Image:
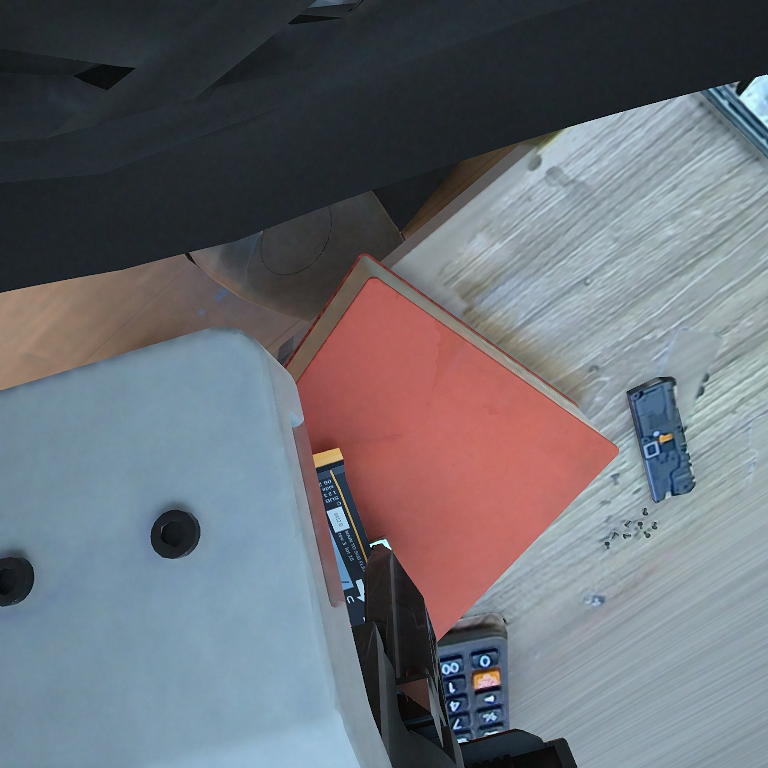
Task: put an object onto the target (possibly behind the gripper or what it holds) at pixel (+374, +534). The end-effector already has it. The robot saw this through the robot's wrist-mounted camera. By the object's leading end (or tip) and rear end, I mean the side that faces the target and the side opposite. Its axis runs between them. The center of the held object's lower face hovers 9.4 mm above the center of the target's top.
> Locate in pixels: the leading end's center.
x=348, y=553
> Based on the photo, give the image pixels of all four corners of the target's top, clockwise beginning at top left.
x=371, y=273, x=626, y=448, x=375, y=708, x=130, y=617
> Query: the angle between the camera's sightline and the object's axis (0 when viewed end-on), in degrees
41°
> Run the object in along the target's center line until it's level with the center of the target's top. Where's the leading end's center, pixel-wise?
x=347, y=535
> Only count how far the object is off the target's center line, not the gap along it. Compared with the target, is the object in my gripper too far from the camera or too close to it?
It's too close to the camera.
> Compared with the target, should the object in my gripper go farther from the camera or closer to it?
It should go farther from the camera.
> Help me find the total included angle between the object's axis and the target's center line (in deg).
1°
